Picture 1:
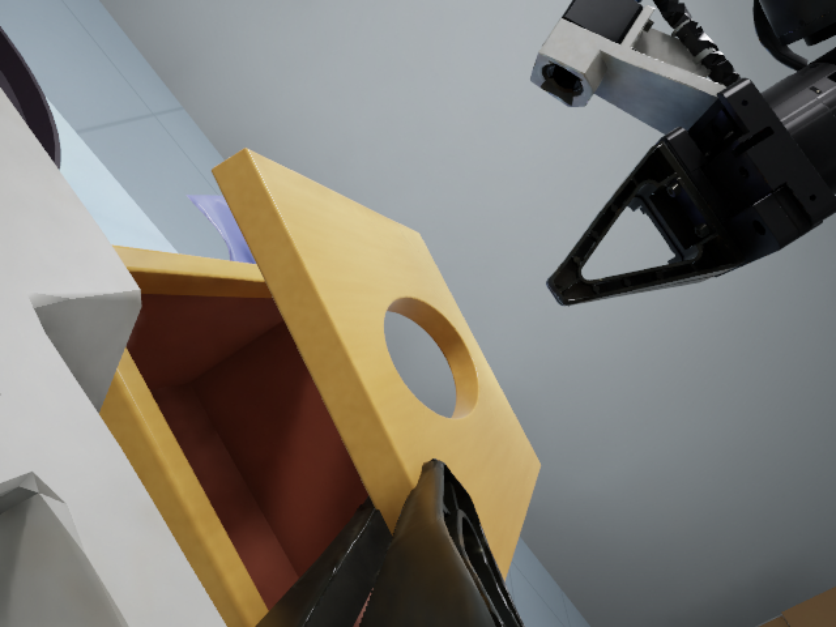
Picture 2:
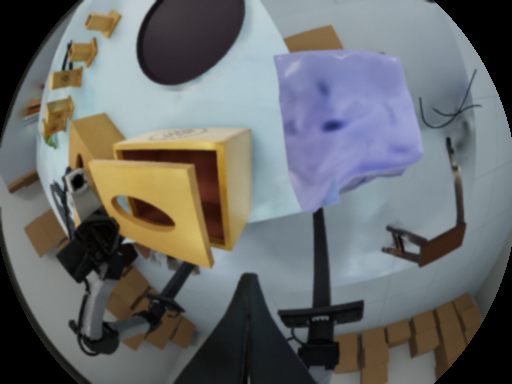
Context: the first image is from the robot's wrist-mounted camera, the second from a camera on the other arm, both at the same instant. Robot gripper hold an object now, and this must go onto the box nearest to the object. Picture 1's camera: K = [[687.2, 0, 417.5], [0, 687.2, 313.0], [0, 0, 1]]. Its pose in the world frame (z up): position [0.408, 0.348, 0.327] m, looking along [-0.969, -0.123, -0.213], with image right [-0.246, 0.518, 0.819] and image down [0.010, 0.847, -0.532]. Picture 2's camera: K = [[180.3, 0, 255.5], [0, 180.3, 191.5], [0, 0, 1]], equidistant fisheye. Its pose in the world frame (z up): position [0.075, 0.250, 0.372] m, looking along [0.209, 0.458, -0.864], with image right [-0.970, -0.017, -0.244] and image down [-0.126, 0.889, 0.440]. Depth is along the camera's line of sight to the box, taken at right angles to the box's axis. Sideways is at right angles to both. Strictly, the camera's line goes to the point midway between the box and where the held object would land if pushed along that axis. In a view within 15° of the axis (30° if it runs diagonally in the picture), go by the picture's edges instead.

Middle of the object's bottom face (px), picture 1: [413, 371]
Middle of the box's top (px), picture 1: [332, 423]
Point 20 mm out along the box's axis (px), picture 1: [386, 390]
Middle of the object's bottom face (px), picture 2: [143, 208]
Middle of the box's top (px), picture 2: [161, 195]
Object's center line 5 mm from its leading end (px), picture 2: [140, 211]
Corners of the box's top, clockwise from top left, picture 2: [111, 144], [224, 141], [231, 252], [133, 223]
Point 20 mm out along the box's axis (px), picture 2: [150, 204]
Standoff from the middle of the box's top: 30 mm
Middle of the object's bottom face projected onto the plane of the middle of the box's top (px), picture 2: [161, 195]
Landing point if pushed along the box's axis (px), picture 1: [332, 422]

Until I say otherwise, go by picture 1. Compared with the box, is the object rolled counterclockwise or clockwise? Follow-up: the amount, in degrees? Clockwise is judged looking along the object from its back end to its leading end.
0.4° clockwise

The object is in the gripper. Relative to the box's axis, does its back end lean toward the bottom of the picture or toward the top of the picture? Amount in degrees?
4.1° down

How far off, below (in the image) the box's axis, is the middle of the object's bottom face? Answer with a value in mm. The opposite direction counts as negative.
0

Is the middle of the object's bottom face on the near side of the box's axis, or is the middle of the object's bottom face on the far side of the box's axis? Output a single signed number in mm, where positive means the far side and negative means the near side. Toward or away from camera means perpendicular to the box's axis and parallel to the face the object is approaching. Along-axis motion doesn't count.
0

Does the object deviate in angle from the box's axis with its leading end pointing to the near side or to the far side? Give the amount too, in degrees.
0.4° to the near side

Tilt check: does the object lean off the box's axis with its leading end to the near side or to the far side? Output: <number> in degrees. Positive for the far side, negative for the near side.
-0.4

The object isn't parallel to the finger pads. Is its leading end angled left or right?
Left
